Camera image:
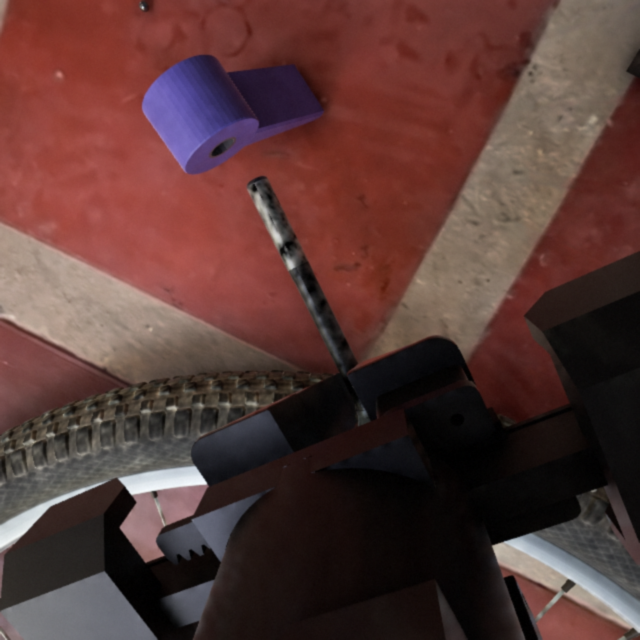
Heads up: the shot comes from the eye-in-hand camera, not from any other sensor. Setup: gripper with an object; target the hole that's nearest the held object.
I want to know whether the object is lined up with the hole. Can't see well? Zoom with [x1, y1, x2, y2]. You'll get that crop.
[140, 80, 310, 250]
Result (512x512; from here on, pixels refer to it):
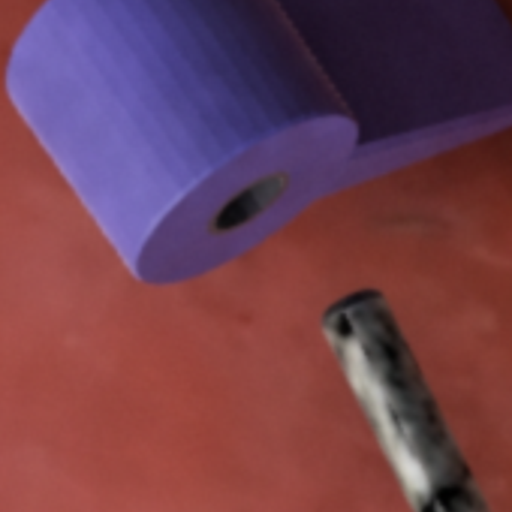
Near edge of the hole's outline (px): (240,193)
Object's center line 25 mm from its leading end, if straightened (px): (457,462)
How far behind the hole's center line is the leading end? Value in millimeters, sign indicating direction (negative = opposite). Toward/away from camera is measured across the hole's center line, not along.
3
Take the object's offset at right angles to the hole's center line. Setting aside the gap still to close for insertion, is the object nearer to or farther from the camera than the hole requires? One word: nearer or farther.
farther
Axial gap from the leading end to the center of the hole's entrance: 16 mm
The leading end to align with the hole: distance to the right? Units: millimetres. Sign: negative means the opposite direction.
-3
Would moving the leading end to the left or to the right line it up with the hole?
Left
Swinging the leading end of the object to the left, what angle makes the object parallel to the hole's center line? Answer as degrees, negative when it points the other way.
8.1
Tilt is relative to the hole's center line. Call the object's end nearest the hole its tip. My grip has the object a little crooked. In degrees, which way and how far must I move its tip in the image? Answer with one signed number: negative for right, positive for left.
8.1°
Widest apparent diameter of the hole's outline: 81 px
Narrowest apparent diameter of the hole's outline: 26 px
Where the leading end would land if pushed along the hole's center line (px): (275,195)
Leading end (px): (348,302)
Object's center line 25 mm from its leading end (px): (434,475)
